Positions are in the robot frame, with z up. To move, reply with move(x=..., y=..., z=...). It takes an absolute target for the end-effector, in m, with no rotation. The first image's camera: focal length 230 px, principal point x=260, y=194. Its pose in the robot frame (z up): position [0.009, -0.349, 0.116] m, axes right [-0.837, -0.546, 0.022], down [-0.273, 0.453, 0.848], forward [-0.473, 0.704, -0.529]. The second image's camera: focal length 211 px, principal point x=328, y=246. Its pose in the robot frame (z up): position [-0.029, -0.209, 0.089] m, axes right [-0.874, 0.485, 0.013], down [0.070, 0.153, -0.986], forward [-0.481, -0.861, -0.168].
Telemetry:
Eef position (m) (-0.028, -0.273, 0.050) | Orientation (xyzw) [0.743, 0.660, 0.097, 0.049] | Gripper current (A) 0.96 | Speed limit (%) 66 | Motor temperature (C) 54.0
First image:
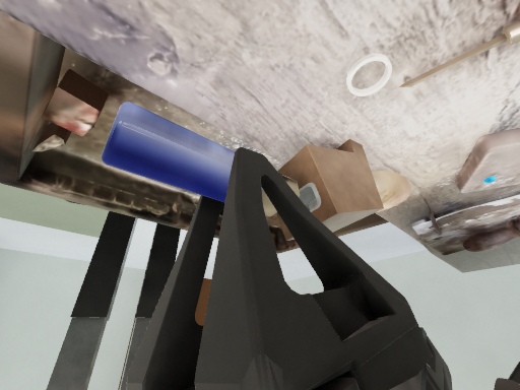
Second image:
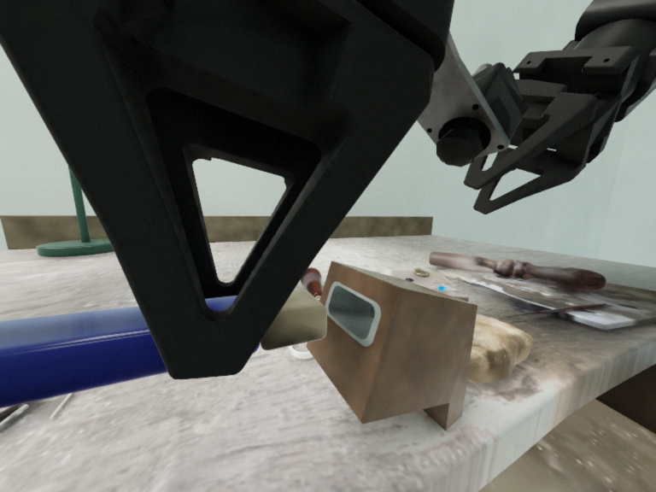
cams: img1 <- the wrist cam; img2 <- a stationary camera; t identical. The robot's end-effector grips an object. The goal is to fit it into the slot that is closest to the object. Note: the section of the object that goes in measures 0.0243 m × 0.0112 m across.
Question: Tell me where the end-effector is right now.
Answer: (-0.028, -0.273, 0.050)

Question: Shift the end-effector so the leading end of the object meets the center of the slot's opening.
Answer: move(x=-0.040, y=-0.271, z=0.049)

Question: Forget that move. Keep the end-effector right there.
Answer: move(x=-0.028, y=-0.273, z=0.050)
